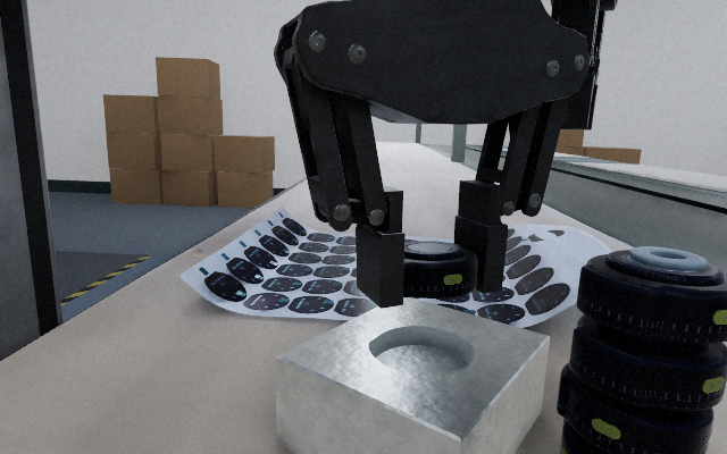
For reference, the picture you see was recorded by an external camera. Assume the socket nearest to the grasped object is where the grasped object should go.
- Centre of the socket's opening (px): [421, 347]
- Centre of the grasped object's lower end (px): [426, 285]
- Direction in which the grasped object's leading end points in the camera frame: [0.01, 0.99, 0.16]
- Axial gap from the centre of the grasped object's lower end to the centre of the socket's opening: 19.5 mm
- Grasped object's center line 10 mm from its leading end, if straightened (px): [428, 254]
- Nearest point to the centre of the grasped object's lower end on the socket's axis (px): [425, 289]
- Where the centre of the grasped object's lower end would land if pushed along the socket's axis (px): [423, 341]
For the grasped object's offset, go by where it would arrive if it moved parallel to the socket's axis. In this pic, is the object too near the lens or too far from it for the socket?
Too far
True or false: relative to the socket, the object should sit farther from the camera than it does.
False
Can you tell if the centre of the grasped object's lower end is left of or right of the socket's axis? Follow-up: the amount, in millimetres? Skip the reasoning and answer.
Right, 0.5 mm
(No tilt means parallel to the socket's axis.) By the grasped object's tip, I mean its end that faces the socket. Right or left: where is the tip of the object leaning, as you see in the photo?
right
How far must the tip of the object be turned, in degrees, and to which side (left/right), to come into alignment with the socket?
3 degrees, left
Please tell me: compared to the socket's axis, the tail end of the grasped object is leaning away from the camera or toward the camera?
Away
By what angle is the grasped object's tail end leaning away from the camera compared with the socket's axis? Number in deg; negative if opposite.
2
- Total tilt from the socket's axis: 4 degrees
